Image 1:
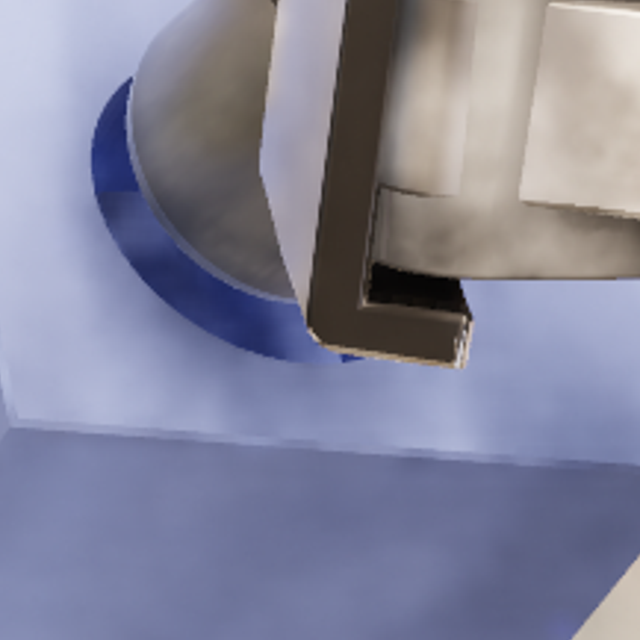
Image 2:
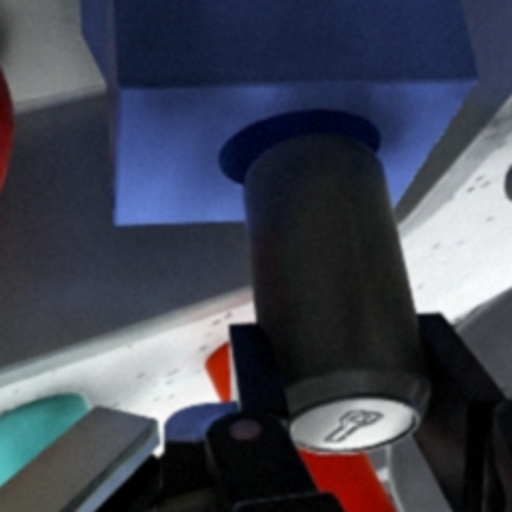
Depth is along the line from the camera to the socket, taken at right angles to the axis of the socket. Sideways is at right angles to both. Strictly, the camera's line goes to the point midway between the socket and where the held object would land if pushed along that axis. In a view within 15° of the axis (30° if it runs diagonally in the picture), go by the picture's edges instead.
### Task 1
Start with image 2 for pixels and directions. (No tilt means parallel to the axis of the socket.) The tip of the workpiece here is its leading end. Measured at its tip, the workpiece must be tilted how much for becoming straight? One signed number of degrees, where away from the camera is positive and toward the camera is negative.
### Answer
-12°
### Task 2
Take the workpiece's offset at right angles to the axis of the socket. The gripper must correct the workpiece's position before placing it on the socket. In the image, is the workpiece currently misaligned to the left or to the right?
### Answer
To the right
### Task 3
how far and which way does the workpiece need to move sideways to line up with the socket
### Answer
2 mm left
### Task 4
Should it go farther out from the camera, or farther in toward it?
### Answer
Farther in toward the camera, 2 mm.
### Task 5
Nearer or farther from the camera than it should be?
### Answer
farther
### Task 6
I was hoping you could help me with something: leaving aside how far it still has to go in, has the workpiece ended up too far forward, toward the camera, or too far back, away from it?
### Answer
back
